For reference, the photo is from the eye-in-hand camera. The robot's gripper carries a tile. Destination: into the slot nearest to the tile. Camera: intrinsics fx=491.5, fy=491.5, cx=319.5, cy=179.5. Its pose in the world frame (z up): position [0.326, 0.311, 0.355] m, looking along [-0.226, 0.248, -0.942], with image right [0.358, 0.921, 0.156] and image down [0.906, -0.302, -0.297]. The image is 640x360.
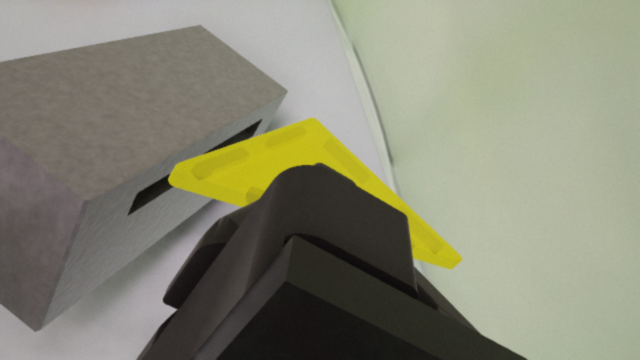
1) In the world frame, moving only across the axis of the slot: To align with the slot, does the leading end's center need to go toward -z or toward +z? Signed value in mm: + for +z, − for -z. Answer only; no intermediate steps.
-21.9

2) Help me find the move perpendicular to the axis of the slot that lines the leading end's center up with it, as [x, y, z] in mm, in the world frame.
[4.1, -6.5, -21.9]

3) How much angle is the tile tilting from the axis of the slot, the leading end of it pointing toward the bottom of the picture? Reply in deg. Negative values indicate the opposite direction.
-7

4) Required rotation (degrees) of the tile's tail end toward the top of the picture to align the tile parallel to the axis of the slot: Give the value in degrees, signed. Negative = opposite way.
7

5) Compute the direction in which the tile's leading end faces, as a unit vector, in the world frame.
[-0.91, -0.40, -0.06]

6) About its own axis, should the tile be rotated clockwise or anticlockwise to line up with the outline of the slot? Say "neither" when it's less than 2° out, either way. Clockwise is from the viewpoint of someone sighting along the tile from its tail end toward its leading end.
neither

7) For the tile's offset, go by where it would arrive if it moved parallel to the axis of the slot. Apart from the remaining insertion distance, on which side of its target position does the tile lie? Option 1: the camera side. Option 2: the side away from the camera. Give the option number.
1

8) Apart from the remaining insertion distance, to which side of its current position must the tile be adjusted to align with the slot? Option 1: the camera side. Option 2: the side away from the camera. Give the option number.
2

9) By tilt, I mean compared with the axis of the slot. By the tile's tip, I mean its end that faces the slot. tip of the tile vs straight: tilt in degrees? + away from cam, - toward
+6°

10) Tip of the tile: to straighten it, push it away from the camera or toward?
Toward

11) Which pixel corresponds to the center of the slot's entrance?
(207, 158)

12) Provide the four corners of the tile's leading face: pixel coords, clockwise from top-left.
(173, 163), (313, 115), (305, 127), (164, 179)

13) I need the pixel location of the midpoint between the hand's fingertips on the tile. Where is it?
(332, 184)

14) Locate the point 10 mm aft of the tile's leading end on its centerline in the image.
(276, 164)

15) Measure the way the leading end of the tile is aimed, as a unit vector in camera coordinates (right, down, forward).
[-0.71, -0.69, 0.16]

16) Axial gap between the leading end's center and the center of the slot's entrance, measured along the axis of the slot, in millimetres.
13.1 mm

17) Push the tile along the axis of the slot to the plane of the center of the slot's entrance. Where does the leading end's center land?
(219, 115)

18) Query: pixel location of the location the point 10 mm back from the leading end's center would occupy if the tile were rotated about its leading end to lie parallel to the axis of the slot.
(279, 161)
